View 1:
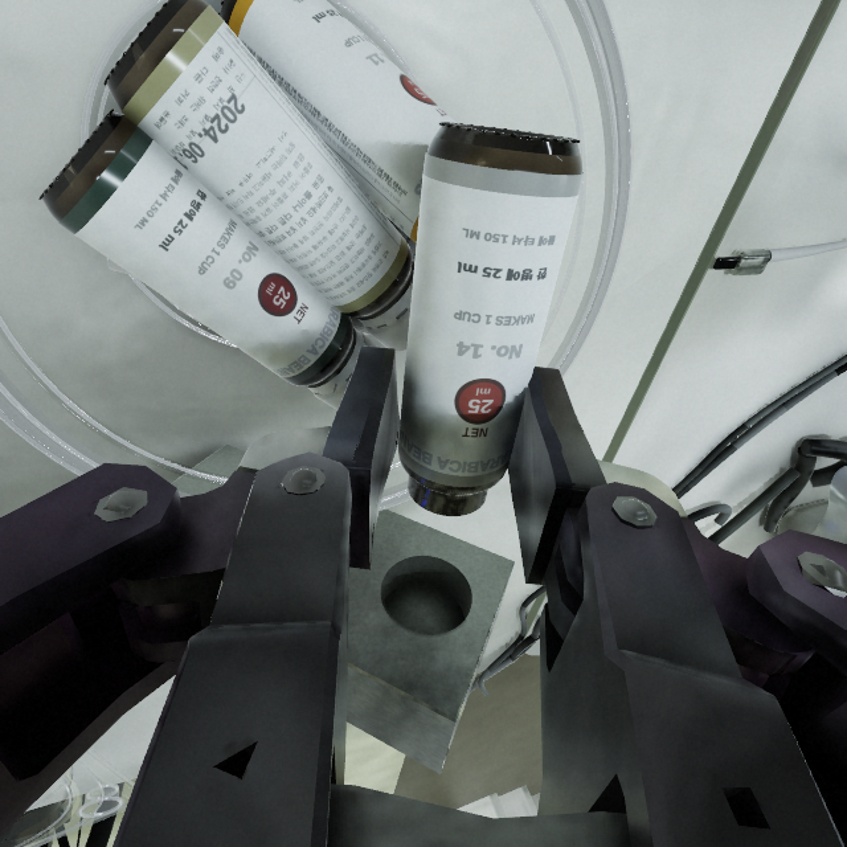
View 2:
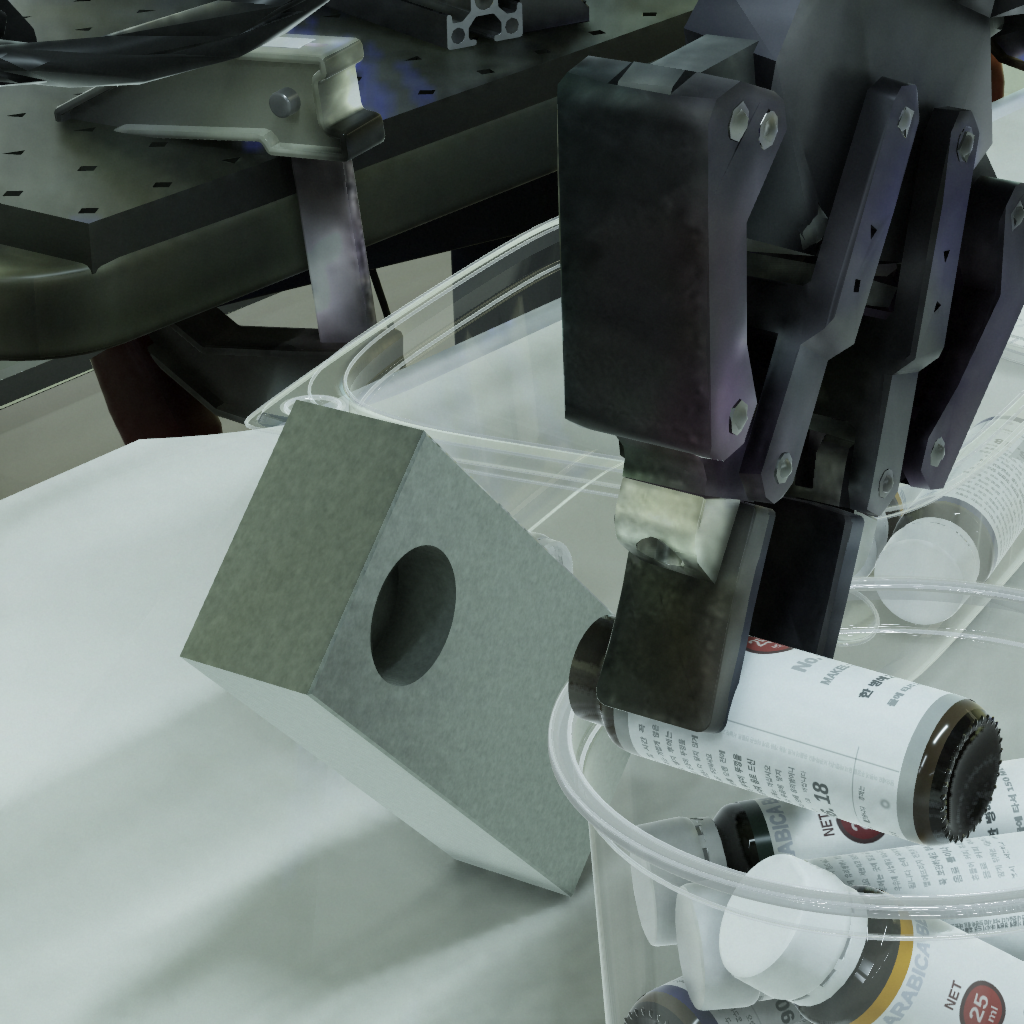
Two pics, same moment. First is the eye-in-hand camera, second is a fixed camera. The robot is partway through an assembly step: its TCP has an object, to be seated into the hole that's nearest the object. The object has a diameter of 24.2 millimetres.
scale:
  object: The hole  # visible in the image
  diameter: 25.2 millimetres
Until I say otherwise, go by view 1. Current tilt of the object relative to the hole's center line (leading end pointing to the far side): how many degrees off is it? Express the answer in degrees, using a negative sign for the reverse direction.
-1
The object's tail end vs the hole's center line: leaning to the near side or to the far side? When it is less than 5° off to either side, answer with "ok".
ok
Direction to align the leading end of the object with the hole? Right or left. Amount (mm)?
1 mm left
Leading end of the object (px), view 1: (447, 487)
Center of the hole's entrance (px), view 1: (426, 592)
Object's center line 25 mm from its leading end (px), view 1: (463, 393)
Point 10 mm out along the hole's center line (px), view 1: (430, 568)
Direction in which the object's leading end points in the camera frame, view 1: [-0.10, 0.83, 0.55]
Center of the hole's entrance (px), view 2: (413, 615)
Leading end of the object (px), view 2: (598, 667)
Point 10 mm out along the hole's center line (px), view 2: (460, 628)
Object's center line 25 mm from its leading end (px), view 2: (726, 705)
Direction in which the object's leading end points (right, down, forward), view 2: [-0.82, -0.23, 0.53]
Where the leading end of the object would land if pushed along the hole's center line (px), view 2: (412, 615)
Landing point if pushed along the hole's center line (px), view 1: (428, 592)
